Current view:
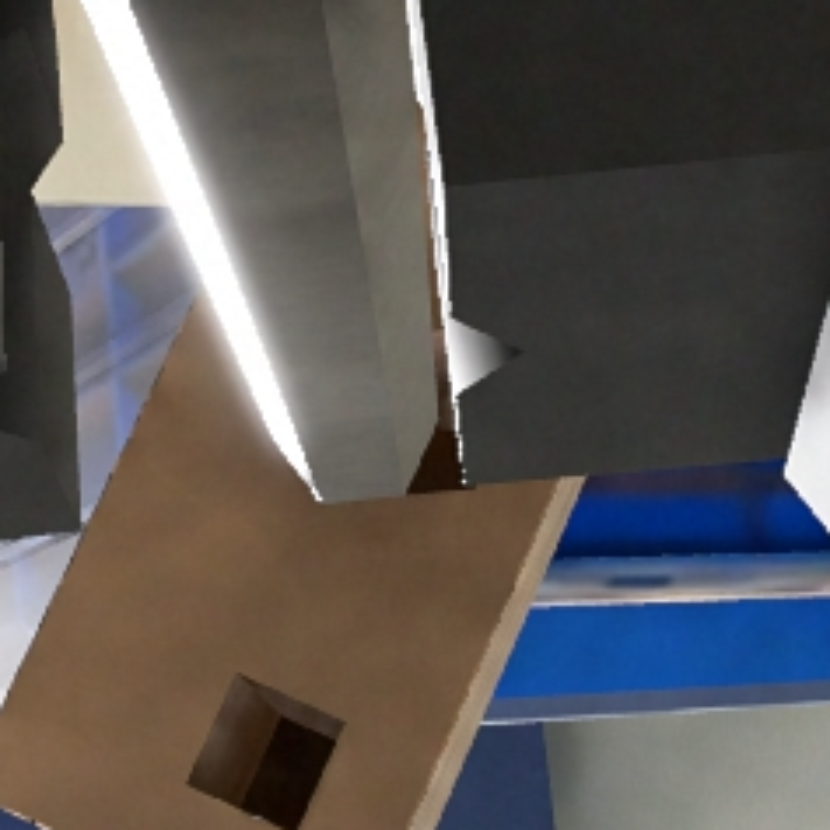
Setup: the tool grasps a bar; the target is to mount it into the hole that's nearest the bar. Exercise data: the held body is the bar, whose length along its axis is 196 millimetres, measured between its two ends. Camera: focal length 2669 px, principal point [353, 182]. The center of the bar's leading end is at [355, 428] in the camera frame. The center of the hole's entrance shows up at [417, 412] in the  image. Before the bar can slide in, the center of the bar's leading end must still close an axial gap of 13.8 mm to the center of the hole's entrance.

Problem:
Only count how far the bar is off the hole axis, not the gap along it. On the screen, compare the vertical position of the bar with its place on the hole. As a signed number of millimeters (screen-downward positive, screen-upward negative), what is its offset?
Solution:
+3.5 mm
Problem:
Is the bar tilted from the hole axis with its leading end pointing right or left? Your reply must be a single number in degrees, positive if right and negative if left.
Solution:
-1
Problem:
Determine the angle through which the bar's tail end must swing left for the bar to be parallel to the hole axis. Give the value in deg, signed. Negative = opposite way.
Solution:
1
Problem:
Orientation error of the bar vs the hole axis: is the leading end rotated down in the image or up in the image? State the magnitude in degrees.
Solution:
Up, 1°
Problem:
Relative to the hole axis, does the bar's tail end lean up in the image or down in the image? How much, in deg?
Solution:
Down, 1°
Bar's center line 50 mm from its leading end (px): [308, 236]
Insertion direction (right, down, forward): [0.05, 0.27, 0.96]
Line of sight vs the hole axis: 11°
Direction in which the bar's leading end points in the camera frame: [0.04, 0.26, 0.97]
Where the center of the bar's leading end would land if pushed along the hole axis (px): [366, 465]
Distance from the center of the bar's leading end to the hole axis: 4.9 mm
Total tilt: 1°
